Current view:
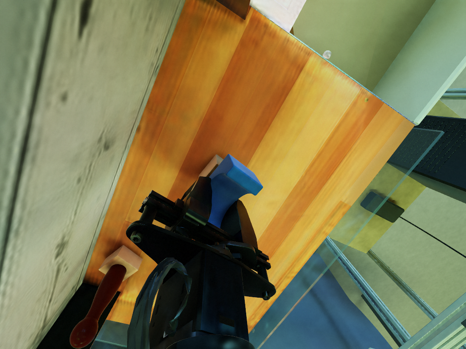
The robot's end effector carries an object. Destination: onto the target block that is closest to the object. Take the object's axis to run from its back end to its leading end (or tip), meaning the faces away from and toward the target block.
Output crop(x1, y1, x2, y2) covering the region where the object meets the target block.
crop(170, 120, 280, 230)
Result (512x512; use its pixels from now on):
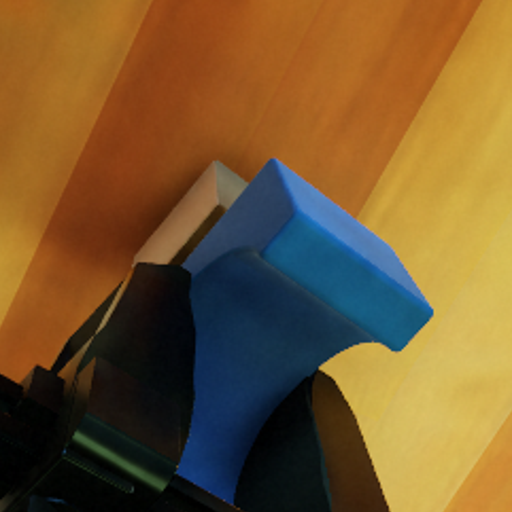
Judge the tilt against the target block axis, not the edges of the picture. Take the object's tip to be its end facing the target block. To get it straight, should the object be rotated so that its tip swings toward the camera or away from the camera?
Away from the camera
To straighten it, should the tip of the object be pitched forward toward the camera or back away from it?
The tip should be pitched back away from the camera.
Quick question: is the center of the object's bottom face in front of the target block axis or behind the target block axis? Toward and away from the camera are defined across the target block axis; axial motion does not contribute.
behind
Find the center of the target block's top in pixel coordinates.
(229, 303)
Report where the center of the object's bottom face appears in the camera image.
(231, 322)
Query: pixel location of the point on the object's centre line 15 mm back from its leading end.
(240, 361)
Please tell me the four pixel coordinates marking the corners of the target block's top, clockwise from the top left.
(217, 200), (337, 289), (240, 398), (119, 317)
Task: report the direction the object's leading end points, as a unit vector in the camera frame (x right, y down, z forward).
[-0.17, -0.38, 0.91]
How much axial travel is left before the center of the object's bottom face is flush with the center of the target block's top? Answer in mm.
4 mm
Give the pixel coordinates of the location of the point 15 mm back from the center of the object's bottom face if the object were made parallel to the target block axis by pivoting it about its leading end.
(233, 359)
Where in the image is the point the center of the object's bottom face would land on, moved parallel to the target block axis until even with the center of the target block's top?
(230, 313)
